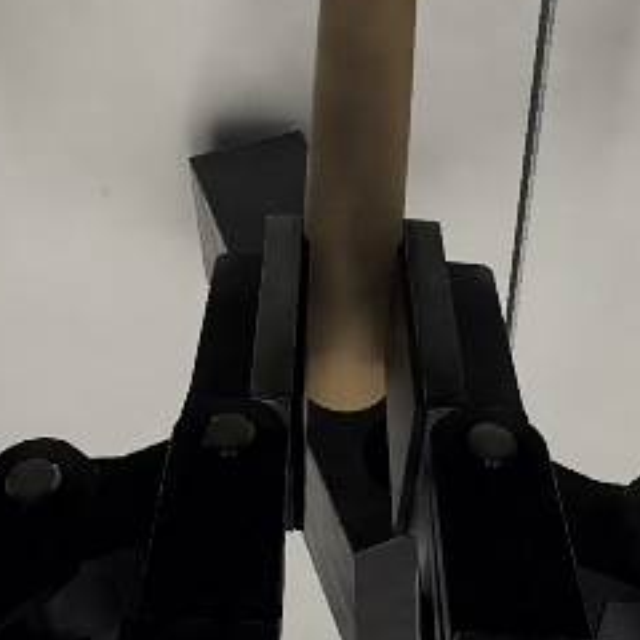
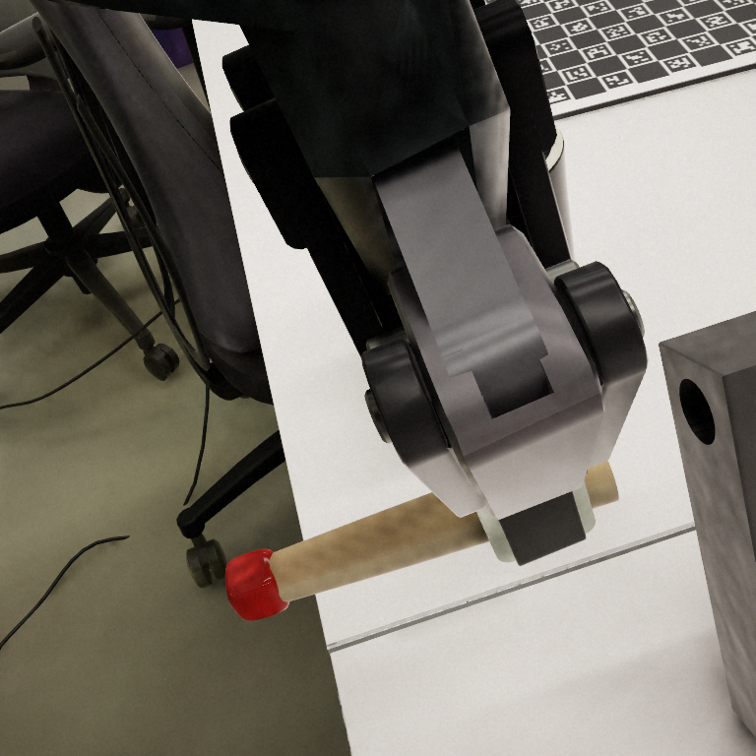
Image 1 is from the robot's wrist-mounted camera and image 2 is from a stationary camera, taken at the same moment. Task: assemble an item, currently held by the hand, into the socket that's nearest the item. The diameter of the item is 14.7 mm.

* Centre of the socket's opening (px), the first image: (407, 453)
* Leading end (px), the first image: (343, 373)
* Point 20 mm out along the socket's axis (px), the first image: (409, 378)
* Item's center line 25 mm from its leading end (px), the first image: (352, 245)
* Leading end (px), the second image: (605, 467)
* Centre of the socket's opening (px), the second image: (696, 411)
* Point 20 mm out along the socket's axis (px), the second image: (613, 439)
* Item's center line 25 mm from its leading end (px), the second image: (492, 505)
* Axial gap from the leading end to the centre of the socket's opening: 26.6 mm
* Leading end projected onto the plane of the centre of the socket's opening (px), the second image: (722, 428)
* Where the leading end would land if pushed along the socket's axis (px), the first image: (346, 475)
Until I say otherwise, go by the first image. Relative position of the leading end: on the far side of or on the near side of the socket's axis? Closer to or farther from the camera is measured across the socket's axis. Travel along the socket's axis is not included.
Near side
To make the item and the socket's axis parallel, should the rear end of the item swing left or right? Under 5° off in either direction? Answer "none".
none
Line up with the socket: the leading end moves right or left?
Right
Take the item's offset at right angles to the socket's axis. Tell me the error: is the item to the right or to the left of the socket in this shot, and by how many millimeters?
To the left, 10.4 millimeters
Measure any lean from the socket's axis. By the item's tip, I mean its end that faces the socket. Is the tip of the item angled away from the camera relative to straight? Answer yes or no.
no
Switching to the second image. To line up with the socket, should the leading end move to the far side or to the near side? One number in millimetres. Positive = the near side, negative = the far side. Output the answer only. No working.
-10.1
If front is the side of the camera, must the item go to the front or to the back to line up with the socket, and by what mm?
To the back, 10.1 mm.
